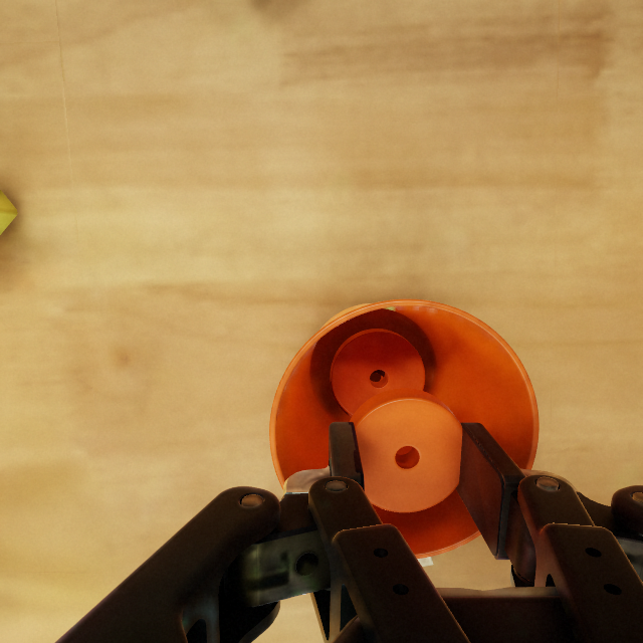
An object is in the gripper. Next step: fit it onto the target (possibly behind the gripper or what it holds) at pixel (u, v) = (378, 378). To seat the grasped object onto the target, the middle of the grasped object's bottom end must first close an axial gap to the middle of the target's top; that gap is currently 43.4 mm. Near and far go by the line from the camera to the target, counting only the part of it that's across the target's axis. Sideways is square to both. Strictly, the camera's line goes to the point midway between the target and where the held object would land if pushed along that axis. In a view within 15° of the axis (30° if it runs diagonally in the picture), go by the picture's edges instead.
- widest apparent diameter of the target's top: 95 px
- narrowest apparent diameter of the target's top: 91 px
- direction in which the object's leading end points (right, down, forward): [-0.03, -0.20, 0.98]

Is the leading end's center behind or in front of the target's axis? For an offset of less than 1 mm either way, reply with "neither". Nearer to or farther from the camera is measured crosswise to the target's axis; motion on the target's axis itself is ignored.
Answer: behind

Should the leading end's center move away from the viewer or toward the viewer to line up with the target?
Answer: toward
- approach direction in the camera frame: [-0.02, -0.14, 0.99]
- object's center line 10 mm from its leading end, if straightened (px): [407, 455]
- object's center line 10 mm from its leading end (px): [407, 457]

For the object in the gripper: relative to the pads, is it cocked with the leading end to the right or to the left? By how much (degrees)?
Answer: 0°

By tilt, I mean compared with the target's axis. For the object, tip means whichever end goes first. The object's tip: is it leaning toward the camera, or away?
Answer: toward

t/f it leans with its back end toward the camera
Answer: false
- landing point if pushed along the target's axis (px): [383, 403]
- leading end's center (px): [401, 443]
